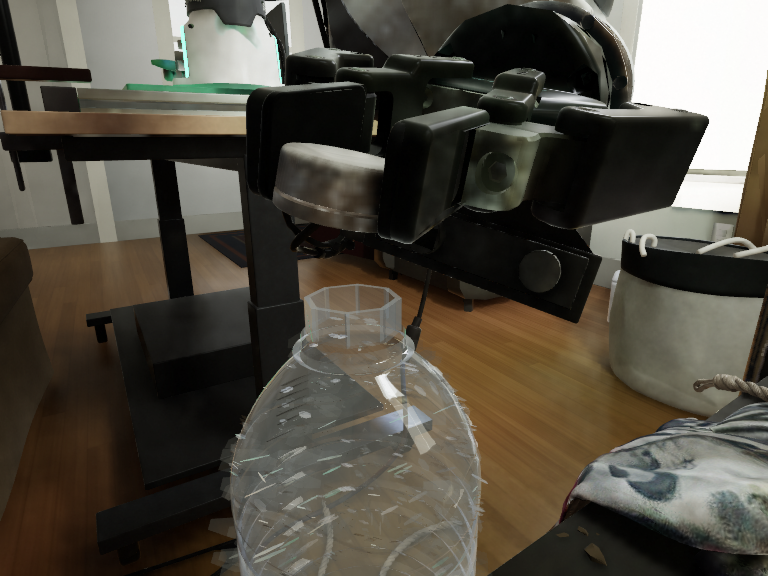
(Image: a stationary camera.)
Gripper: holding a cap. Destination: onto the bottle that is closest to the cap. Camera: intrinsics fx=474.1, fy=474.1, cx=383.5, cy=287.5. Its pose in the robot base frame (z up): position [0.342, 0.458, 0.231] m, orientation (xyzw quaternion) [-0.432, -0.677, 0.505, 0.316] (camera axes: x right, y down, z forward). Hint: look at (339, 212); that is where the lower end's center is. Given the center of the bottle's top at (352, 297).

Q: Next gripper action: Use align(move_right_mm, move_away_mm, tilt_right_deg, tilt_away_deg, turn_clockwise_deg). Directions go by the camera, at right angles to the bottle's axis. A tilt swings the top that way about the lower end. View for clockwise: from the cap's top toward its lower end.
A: align(2.2, 4.6, -12, 5, 0)

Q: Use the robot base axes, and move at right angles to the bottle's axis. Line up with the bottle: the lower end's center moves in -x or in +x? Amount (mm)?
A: 5 mm -x

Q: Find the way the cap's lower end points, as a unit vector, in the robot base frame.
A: [0.03, -0.22, -0.97]

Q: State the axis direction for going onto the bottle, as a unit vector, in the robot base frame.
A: [0.00, 0.00, -1.00]

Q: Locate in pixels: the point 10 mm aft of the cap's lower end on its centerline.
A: (348, 165)

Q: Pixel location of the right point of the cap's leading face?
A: (404, 224)

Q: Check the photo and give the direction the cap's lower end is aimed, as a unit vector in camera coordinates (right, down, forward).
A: [-0.21, 0.91, 0.35]

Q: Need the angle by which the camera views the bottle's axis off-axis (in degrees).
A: 72.0

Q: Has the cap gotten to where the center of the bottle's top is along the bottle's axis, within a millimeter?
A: no

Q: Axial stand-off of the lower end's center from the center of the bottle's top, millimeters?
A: 21 mm

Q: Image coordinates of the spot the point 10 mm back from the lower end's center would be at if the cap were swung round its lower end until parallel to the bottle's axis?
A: (338, 164)

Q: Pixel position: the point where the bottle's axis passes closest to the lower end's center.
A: (349, 209)

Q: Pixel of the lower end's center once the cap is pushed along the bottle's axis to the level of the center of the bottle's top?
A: (343, 304)
